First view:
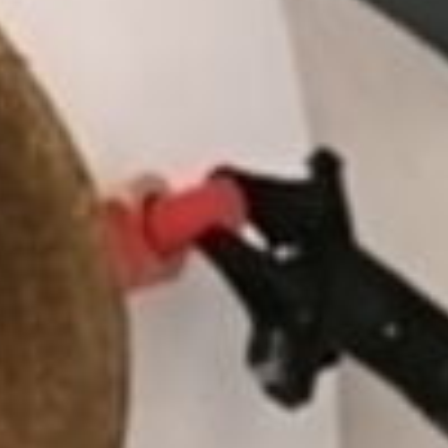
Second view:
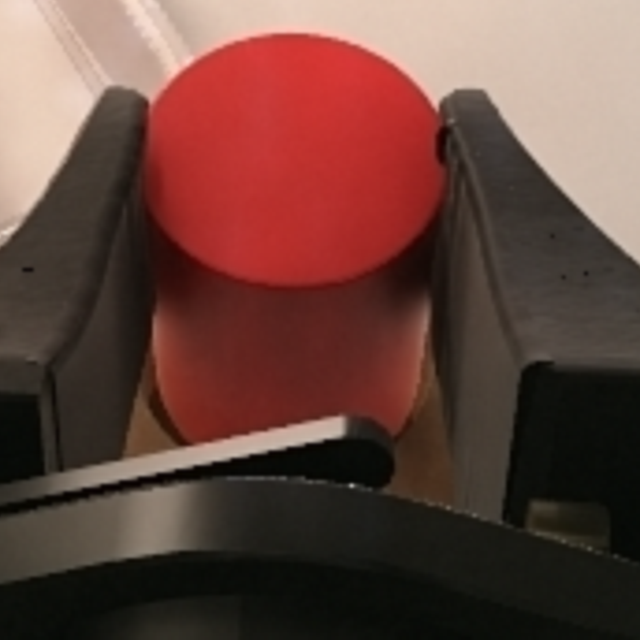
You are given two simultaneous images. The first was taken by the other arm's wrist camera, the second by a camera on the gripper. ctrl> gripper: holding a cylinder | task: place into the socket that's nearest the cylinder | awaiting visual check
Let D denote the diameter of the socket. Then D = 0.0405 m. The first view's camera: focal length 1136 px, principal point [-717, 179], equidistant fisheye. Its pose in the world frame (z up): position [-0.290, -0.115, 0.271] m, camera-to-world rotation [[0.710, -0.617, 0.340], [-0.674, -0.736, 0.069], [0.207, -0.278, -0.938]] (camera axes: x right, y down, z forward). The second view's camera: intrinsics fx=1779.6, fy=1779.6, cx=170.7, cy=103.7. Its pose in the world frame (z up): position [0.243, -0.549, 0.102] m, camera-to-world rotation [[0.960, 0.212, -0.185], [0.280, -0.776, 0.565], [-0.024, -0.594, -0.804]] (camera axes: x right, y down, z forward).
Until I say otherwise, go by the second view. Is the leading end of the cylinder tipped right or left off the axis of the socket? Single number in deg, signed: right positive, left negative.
1
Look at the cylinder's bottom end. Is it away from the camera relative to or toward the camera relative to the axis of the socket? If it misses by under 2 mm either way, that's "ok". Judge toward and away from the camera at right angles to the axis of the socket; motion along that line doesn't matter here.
toward
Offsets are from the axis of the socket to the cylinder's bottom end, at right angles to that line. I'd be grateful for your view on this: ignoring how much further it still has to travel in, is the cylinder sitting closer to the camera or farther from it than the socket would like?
closer
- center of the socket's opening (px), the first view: [160, 226]
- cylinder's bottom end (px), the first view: [166, 227]
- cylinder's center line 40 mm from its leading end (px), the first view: [218, 210]
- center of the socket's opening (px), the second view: [282, 347]
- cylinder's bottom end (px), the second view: [287, 364]
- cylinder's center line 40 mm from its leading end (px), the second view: [290, 197]
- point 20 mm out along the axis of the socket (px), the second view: [287, 270]
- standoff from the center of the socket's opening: 2.0 mm
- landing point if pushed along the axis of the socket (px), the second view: [286, 371]
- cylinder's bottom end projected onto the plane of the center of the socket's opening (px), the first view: [163, 228]
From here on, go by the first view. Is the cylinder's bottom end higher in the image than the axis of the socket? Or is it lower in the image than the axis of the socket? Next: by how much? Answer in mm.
lower, 2.1 mm
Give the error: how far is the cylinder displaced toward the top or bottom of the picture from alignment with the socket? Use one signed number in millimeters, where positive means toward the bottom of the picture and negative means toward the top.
+2.1 mm
